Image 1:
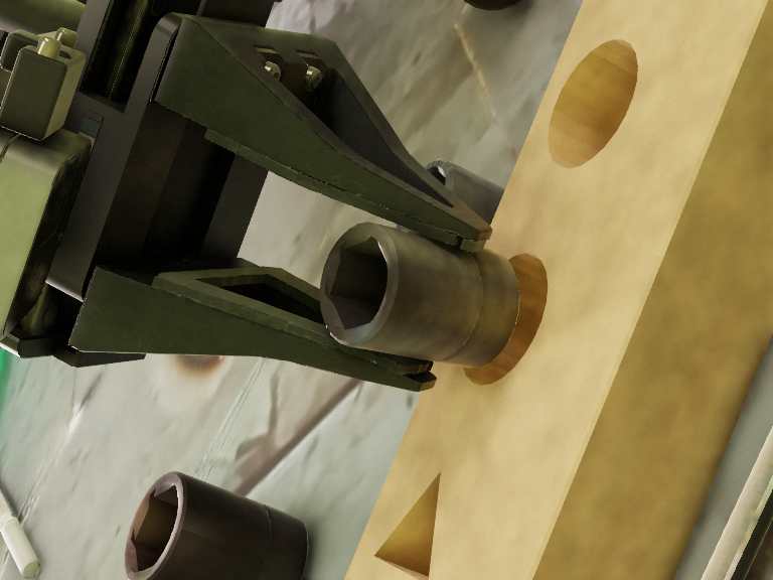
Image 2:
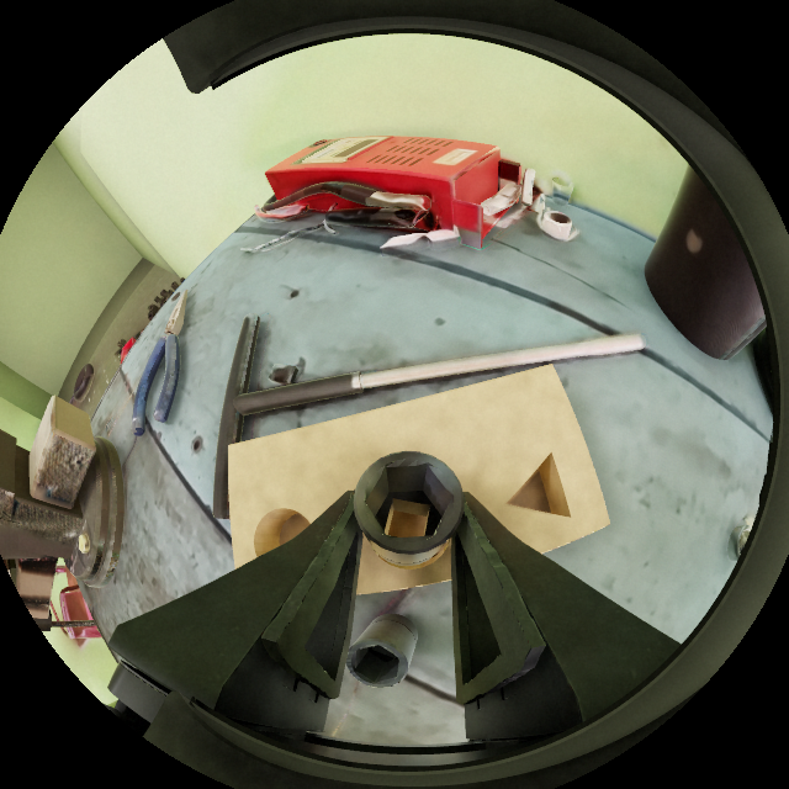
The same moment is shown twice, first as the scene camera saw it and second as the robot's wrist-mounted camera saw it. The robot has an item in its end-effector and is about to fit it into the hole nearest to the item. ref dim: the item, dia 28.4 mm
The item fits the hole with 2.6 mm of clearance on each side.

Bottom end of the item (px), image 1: x=481, y=308
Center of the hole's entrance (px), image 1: x=503, y=318
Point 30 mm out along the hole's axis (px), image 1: x=401, y=271
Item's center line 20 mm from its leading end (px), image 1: x=417, y=295
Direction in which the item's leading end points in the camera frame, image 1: [0.77, 0.16, 0.61]
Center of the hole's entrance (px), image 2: x=408, y=528
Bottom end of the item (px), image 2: x=406, y=529
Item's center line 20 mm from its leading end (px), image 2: x=407, y=516
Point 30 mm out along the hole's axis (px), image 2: x=395, y=529
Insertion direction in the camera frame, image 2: [0.18, 0.42, 0.89]
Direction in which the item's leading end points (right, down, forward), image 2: [0.02, 0.62, 0.79]
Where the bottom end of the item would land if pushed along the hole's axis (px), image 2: x=408, y=528
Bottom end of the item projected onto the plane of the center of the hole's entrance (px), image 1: x=502, y=318
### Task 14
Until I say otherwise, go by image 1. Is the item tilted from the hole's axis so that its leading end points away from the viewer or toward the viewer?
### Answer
Away
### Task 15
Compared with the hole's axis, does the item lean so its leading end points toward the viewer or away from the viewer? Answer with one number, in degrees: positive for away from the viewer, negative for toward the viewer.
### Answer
12.2
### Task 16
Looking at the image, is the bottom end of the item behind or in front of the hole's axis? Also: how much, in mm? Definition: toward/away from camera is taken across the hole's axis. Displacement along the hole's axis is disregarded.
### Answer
0.3 mm behind
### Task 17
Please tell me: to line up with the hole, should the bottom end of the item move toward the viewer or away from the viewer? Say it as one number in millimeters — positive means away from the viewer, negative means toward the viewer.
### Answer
-0.3
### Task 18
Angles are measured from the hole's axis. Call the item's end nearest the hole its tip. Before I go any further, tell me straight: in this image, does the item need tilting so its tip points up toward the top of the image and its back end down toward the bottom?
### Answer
No
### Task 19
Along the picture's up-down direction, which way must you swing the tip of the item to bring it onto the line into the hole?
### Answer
Downward
